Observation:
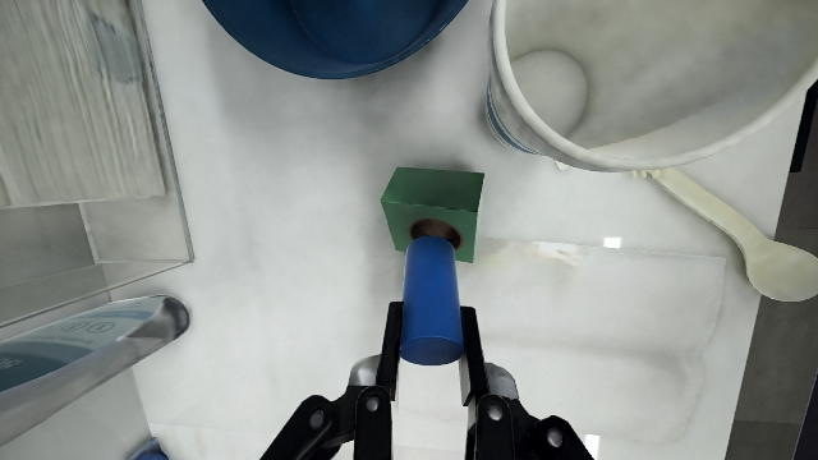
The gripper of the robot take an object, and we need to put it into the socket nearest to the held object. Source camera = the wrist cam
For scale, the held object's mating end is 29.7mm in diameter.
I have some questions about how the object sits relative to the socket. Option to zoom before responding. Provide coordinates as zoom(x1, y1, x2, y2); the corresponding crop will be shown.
zoom(330, 180, 520, 370)
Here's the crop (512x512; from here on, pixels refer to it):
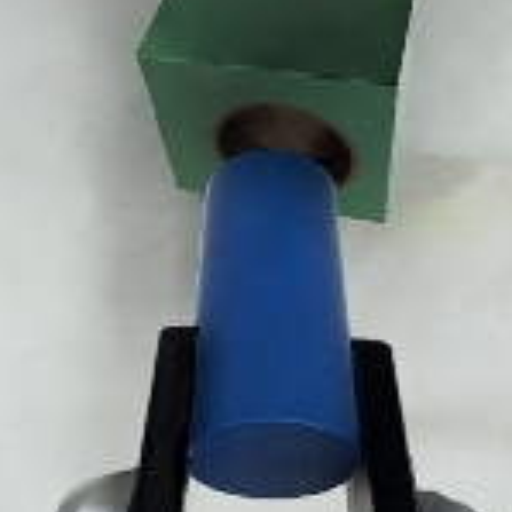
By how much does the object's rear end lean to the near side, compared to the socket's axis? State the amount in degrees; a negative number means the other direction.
12
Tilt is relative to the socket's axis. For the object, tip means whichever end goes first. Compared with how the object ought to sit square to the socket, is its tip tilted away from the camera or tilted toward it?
Away from the camera
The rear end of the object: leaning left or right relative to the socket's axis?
right
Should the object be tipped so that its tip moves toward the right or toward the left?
Its tip should move toward the right.
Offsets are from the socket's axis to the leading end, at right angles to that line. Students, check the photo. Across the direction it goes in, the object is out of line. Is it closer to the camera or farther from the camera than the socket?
Closer
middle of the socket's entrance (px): (283, 153)
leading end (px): (270, 195)
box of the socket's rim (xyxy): [218, 108, 352, 194]
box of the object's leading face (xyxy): [205, 148, 335, 237]
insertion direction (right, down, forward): [0.28, -0.76, 0.59]
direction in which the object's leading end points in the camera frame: [0.05, -0.66, 0.75]
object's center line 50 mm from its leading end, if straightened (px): (206, 413)
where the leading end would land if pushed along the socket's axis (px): (284, 145)
